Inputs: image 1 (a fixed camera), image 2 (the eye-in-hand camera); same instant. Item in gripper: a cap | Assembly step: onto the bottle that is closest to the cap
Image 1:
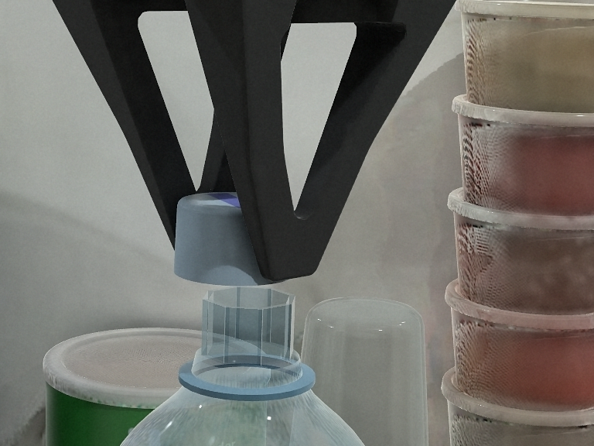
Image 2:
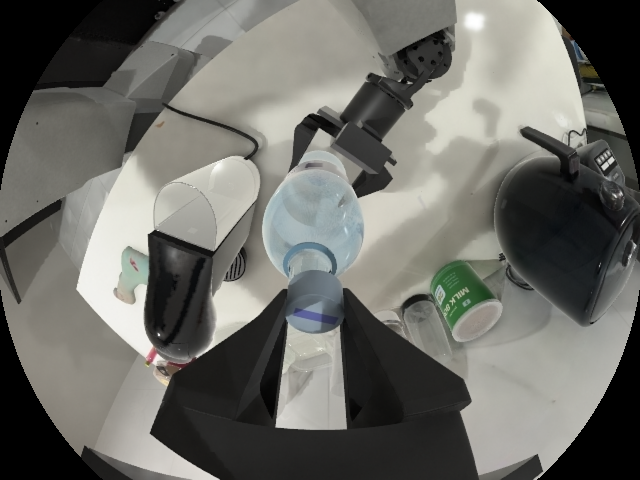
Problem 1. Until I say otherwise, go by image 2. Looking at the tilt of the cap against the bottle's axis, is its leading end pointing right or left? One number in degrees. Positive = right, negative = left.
-1
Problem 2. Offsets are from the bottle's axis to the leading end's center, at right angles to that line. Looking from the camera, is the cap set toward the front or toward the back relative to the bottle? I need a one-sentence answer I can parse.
It is set toward the front.
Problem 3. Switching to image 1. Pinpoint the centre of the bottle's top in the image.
(249, 297)
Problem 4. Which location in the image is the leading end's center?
(233, 272)
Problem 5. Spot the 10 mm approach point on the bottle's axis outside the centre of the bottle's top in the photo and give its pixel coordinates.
(250, 256)
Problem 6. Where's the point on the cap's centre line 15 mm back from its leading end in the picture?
(235, 210)
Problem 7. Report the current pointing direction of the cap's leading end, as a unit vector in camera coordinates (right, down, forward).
[-0.04, 0.98, 0.18]
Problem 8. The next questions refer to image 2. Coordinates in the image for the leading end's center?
(315, 291)
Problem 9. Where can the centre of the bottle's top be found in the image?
(307, 287)
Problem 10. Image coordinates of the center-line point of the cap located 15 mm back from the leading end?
(314, 313)
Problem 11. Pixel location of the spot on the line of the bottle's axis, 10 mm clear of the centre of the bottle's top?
(306, 299)
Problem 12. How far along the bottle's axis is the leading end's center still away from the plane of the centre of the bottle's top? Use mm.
5.4 mm
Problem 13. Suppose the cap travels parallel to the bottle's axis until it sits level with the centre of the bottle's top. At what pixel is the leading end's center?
(315, 285)
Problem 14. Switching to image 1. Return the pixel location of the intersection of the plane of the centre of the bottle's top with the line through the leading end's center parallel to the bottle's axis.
(233, 294)
